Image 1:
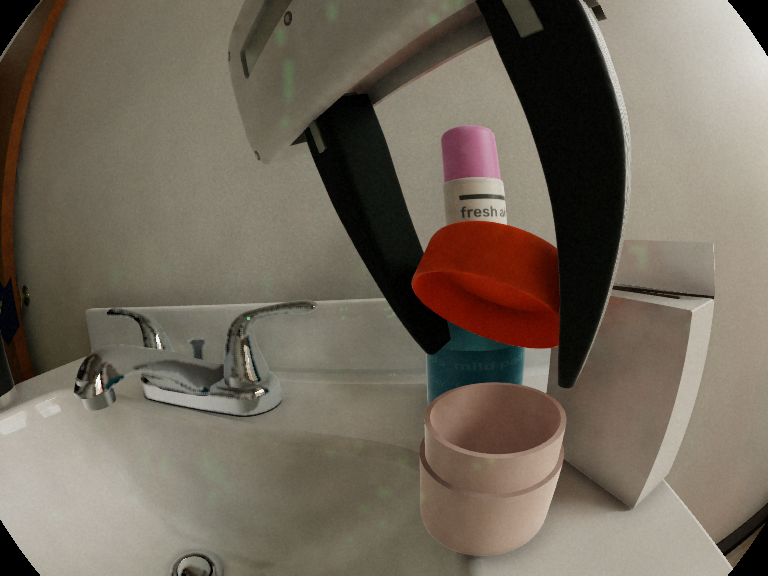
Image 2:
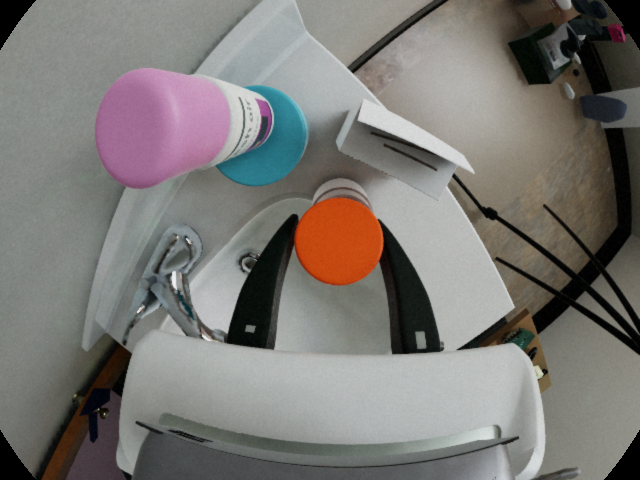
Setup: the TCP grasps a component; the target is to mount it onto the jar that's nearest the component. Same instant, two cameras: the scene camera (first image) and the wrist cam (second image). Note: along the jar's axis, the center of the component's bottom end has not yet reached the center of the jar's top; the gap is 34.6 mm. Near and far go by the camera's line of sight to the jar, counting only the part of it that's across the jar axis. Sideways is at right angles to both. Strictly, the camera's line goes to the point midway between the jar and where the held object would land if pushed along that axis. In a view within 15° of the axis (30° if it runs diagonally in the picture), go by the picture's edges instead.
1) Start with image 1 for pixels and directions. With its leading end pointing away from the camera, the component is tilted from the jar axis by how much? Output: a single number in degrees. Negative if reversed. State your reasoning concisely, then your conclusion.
If it were straight, the component would be seen about 76° from end-on
It's seen about 109° from end-on
Its tail end leans 109 - 76 = 33° away from the camera, so its leading end points toward the camera
So: -33
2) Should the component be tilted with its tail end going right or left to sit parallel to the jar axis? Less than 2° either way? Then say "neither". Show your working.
Leading end at [488, 315]
10 mm back along its center line: [497, 289]
If it were straight, that would be at [487, 285]
The difference has a component of 9.6 px right
At about 3.01 px/mm, that's 9.6 / 3.01 = 3.2 mm
Its tail end leans asin(3.2 / 10) = 19° that way, so its leading end points left
So: left
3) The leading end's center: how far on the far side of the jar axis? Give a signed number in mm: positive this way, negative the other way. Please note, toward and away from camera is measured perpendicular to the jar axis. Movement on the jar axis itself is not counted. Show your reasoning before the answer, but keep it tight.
Image 1: leading end at [488, 315], jar at [496, 413]
Image 2: leading end at [338, 244], jar at [342, 225]
Let g be the gap along the axis, d the offset away from image 1's camera, and s the offset to the right in image 1
s ≈ -4.0 mm
In image 1 it looks 30.8 mm out along the axis: 0.85 g + 0.52 d + 0.01 s = 30.8
In image 2 it looks 12.8 mm out along the axis: 0.39 g - 0.85 d - 0.37 s = 12.8
Solving: g = 34.7 mm, d = 2.6 mm
So: 2.6
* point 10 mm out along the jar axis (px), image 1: [497, 388]
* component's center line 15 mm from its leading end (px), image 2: [339, 240]
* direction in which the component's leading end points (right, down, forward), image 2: [0.04, 0.21, 0.98]
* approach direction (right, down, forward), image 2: [0.03, -0.44, 0.90]
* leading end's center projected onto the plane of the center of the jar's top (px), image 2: [336, 225]
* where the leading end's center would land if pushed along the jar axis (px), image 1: [485, 409]
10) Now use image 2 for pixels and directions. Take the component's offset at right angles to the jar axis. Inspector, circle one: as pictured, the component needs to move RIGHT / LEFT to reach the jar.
Right
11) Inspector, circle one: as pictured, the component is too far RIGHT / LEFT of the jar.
Left
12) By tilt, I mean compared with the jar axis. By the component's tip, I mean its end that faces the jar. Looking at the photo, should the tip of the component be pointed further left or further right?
It should be pointed further right.
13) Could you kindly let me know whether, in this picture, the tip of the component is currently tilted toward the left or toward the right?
The tip is tilted toward the left.
